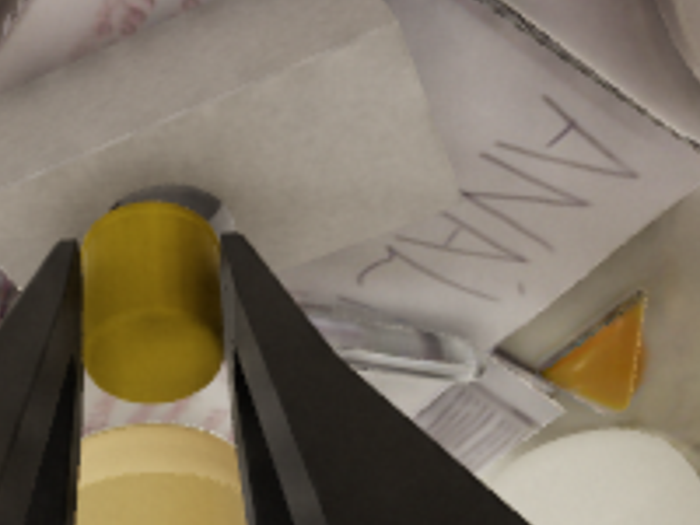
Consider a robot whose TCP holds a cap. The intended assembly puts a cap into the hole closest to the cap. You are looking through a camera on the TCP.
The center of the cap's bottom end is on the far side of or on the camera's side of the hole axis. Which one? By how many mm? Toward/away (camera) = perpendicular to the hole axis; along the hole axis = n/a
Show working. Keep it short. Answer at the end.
Leading end at x=150, y=254, hole at x=167, y=236
Gap along the axis ≈ 8.3 mm
Pushed straight in, it lands at x=149, y=216
Its miss has a component of 21.8 px towards the camera
Scale that way ≈ 4.45 px/mm
Offset = 21.8 / 4.45 = 4.9 mm
Answer: 4.9 mm to the camera's side
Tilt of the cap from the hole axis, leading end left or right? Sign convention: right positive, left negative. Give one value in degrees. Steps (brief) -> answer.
Leading end at x=150, y=254
10 mm back along its center line: x=152, y=306
If it were straight, that would be at x=153, y=307
The difference has a component of 1.0 px left
At about 6.98 px/mm, that's 1.0 / 6.98 = 0.1 mm
Its tail end leans asin(0.1 / 10) = 1° that way, so its leading end points right
Answer: 1
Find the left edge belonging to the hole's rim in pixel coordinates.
x=98, y=241
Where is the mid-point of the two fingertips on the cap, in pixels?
x=151, y=268
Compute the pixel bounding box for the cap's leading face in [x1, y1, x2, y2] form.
[81, 200, 220, 303]
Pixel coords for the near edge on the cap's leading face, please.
x=147, y=200
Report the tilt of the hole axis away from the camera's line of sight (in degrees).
45
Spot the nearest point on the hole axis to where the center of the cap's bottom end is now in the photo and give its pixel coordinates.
x=170, y=275
